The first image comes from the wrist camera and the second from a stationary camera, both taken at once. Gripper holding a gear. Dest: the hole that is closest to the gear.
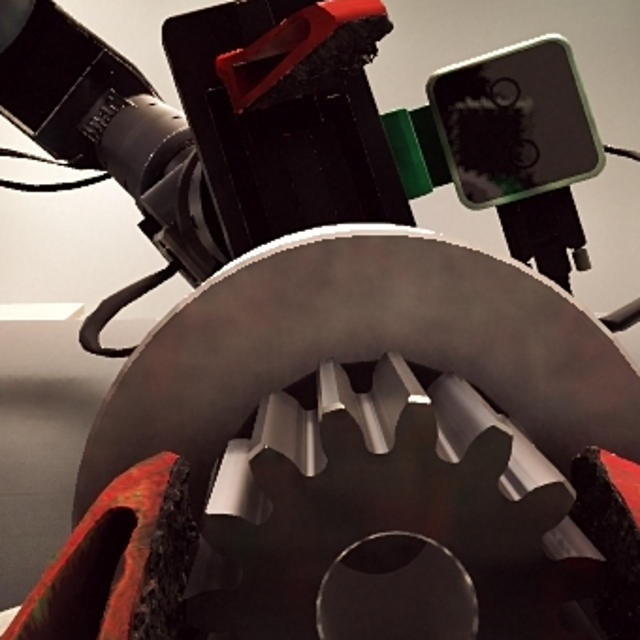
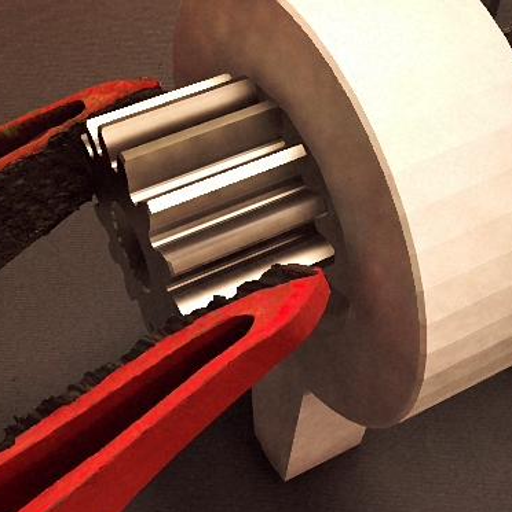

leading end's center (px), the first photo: (374, 513)
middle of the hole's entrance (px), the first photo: (380, 540)
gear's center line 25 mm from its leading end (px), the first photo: (396, 612)
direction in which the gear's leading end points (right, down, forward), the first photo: [0.02, 0.03, 1.00]
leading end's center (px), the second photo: (267, 194)
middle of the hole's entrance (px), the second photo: (273, 211)
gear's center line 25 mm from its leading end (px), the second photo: (132, 246)
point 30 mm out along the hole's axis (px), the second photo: (114, 276)
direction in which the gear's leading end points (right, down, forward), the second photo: [0.89, -0.37, 0.26]
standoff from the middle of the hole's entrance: 0.8 mm
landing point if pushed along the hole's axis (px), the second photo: (271, 192)
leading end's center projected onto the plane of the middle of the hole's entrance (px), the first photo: (374, 511)
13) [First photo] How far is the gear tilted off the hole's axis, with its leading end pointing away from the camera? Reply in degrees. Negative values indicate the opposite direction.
1
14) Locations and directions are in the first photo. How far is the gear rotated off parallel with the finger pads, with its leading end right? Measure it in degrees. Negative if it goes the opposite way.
1
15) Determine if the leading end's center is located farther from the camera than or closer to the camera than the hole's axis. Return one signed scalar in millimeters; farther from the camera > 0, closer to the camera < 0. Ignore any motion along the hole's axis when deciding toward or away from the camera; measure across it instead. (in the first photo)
-3.9
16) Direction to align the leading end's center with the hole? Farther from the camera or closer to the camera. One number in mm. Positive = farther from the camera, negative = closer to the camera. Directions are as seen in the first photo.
3.9
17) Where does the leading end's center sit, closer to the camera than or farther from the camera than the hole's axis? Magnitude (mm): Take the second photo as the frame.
closer, 2.3 mm
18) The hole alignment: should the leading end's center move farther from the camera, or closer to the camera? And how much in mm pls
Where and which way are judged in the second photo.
farther, 2.3 mm
